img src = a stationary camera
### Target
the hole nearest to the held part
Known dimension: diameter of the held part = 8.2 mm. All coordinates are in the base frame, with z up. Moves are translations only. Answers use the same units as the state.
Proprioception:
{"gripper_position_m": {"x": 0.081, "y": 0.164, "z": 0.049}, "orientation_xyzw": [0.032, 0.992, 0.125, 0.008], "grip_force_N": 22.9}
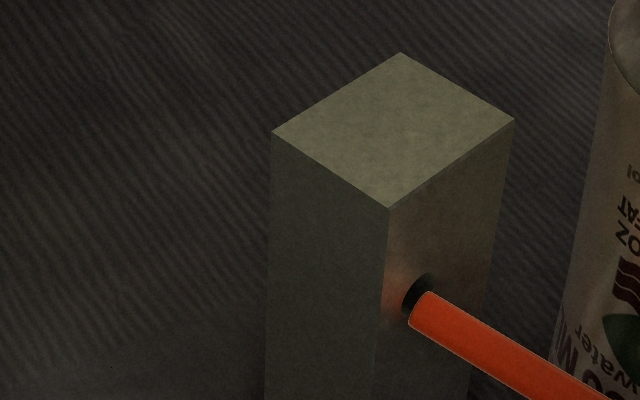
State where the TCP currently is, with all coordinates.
{"x": 0.081, "y": 0.164, "z": 0.049}
